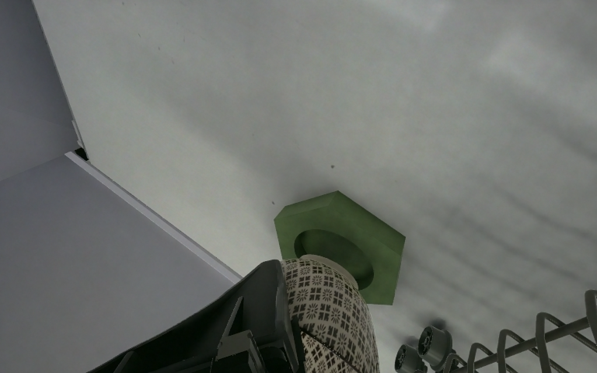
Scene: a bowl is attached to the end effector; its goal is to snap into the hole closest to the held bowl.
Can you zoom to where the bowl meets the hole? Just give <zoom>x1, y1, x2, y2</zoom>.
<zoom>240, 173, 440, 373</zoom>
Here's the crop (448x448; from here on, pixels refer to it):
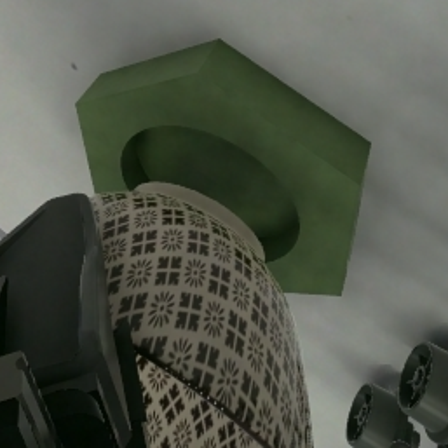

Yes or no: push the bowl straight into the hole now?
No. Swing the bowl's tail end 6° closer to the camera, pivoting on its leading end. Shift the bowl 2.0 mm left and 10.7 mm farther from the camera. Then guide it straight in.
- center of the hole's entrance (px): (203, 198)
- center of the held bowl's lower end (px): (195, 228)
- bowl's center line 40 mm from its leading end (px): (146, 331)
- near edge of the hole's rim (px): (231, 142)
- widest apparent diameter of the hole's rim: 197 px
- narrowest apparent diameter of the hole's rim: 111 px
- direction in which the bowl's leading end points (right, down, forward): [0.47, -0.62, 0.63]
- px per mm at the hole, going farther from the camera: 1.4

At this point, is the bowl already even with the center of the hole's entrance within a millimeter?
no
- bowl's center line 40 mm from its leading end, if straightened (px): (147, 326)
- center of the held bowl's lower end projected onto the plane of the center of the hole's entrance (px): (215, 186)
